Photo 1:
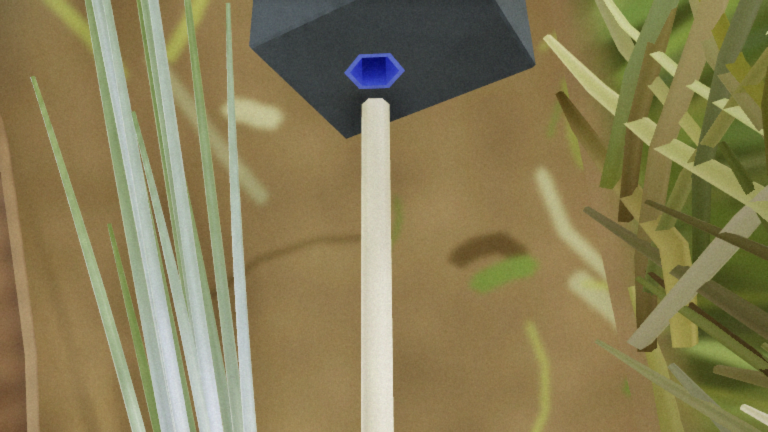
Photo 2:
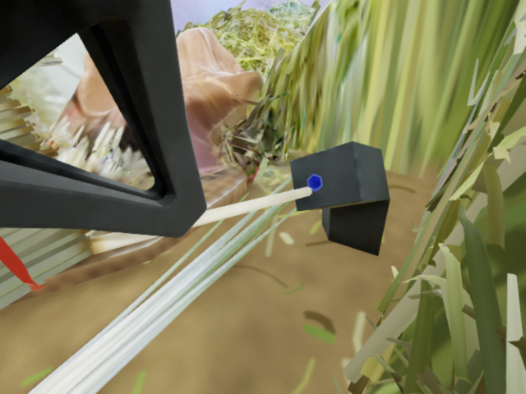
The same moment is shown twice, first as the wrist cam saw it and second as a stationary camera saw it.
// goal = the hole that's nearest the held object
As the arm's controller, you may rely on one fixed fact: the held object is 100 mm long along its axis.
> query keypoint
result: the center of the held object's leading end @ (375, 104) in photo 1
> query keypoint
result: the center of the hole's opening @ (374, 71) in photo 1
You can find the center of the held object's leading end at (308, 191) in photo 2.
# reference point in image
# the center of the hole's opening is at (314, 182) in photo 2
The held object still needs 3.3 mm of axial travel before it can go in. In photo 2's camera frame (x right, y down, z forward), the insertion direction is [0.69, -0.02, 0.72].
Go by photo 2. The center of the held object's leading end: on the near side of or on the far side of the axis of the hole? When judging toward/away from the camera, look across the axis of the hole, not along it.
far side

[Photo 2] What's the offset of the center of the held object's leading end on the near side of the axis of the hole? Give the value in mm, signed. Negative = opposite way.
-1.4

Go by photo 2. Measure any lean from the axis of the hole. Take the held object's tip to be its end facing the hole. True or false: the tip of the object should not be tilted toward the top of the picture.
True

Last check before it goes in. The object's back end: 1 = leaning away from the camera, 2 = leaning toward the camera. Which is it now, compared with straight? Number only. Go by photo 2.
1

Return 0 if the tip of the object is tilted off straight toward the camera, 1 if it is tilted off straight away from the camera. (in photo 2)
0

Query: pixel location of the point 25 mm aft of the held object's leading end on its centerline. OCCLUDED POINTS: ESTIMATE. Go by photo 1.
(376, 240)

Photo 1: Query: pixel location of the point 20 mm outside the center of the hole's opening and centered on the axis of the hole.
(376, 168)

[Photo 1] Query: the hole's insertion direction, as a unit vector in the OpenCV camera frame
[-0.02, -0.85, 0.52]

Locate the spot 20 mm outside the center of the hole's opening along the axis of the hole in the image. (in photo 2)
(291, 181)

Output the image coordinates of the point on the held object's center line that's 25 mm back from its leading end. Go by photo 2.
(275, 199)

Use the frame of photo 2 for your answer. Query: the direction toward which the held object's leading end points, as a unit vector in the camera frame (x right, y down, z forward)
[0.73, -0.17, 0.66]

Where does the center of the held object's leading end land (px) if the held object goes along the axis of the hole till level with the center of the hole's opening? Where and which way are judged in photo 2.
(312, 191)

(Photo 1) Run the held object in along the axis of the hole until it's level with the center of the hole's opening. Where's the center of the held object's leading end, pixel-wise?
(375, 89)
